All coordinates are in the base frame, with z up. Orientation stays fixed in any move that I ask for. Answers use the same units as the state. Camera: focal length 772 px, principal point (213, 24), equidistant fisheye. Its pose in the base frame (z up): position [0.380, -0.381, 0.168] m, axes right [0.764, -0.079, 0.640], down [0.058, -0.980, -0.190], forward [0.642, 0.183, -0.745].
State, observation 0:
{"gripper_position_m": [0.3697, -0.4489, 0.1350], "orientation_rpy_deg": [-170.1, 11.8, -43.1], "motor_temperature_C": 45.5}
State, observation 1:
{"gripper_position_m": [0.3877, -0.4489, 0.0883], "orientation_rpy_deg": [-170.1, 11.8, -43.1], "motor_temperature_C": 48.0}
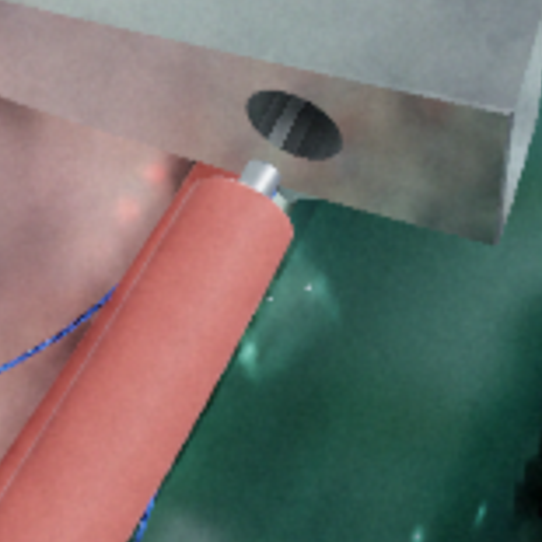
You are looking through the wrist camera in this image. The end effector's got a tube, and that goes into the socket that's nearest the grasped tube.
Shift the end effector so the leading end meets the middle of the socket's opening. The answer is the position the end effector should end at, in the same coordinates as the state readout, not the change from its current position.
[0.3962, -0.4431, 0.0859]
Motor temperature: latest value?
48.0 C
